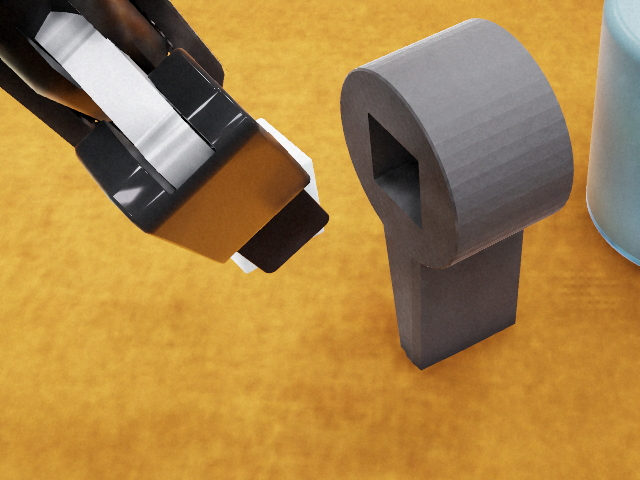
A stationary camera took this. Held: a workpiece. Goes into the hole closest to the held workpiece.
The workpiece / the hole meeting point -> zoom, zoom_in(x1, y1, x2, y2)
zoom_in(220, 0, 570, 350)
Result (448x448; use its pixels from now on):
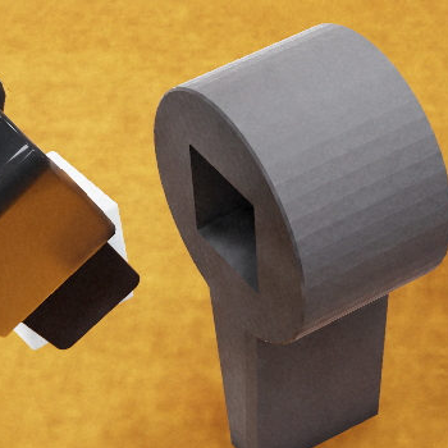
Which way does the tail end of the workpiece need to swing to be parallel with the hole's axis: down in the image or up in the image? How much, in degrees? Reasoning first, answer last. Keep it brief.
Leading end at [94, 222]
10 mm back along its center line: [52, 244]
If it were straight, that would be at [50, 242]
The difference has a component of 2.7 px down in the image
At about 4.97 px/mm, that's 2.7 / 4.97 = 0.5 mm
Its tail end leans asin(0.5 / 10) = 3° that way, so its leading end points up in the image
Answer: up, 3 deg
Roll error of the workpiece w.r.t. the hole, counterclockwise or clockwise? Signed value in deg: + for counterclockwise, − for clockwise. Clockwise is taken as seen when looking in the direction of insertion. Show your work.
Across its leading end, its midline runs from [84, 175] to [102, 267]
Matched to the hole, that would run from [86, 177] to [101, 266]
So it's rolled about 3° counterclockwise
Answer: 3
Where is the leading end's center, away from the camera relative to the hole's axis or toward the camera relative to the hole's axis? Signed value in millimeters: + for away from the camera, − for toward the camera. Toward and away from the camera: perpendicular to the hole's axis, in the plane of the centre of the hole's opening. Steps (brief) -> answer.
Leading end at [94, 222], hole at [223, 219]
Gap along the axis ≈ 27.0 mm
Pushed straight in, it lands at [206, 171]
Its miss has a component of 3.9 px toward the camera
Scale that way ≈ 1.77 px/mm
Offset = 3.9 / 1.77 = 2.2 mm
Answer: -2.2
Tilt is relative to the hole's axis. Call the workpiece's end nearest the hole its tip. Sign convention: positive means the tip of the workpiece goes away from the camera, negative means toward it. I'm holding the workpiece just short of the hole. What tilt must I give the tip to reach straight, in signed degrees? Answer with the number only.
-3
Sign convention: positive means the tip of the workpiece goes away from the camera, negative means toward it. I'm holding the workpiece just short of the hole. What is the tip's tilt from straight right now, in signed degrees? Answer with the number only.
3
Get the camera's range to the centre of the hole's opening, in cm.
32.4 cm
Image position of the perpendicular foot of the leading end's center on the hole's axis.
[112, 271]
